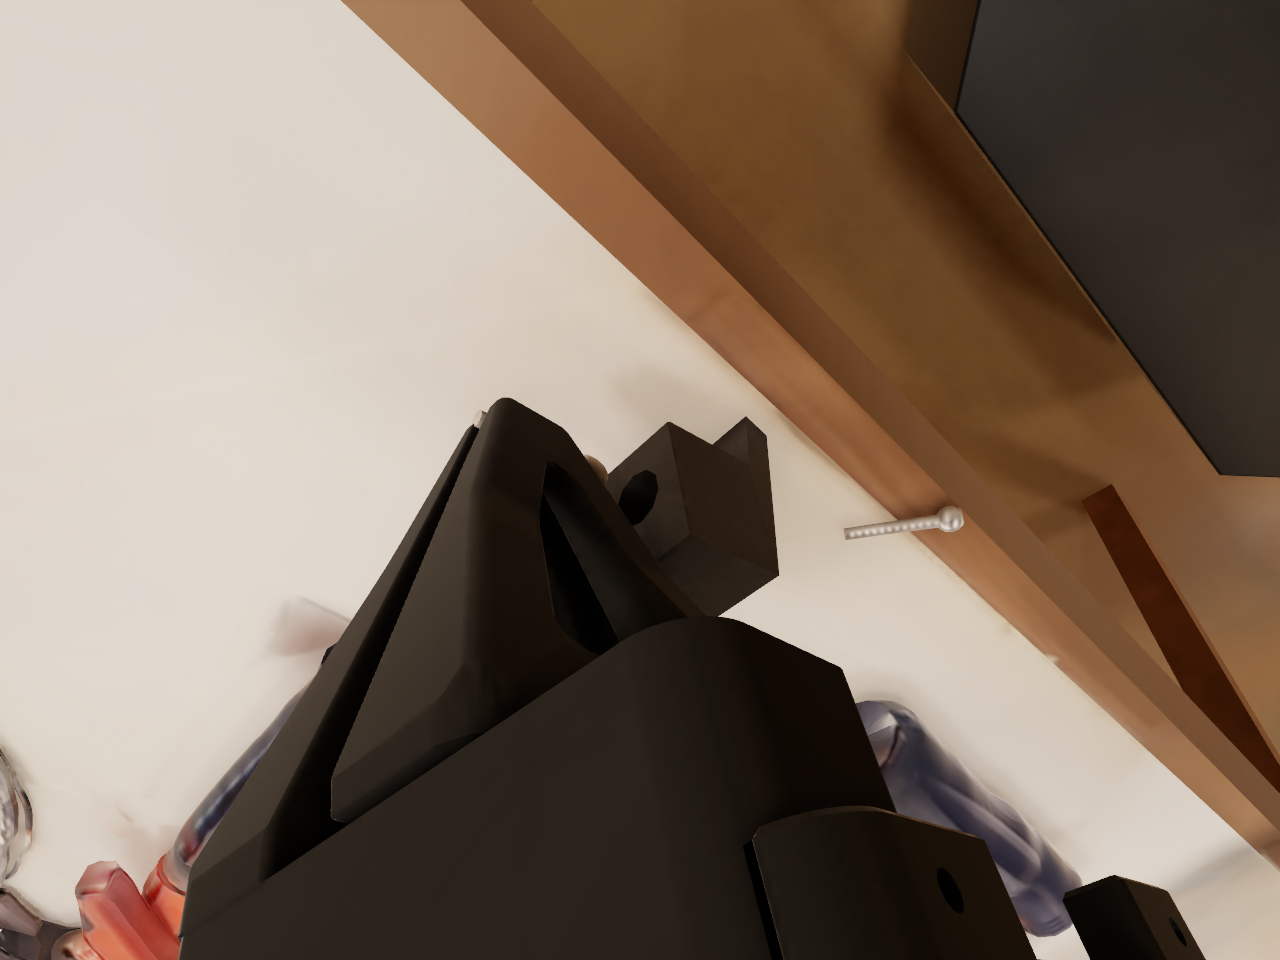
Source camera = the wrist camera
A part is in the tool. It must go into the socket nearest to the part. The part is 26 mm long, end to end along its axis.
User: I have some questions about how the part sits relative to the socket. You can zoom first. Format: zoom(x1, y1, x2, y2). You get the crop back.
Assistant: zoom(550, 440, 670, 560)
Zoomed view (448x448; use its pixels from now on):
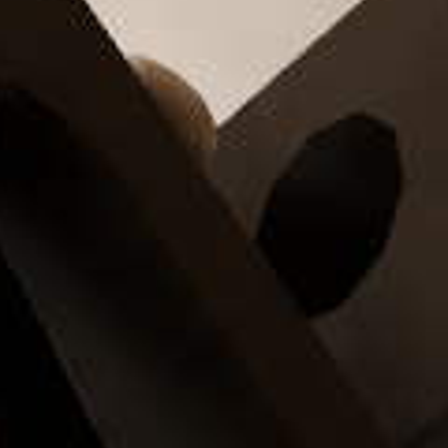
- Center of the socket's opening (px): (325, 218)
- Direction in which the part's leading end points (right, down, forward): [0.75, 0.38, 0.55]

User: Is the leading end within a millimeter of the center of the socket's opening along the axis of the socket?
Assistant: No
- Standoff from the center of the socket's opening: 6.7 mm
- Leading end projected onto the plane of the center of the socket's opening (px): (297, 201)

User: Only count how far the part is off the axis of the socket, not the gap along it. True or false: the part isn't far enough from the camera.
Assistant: False

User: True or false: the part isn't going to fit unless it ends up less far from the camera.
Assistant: True
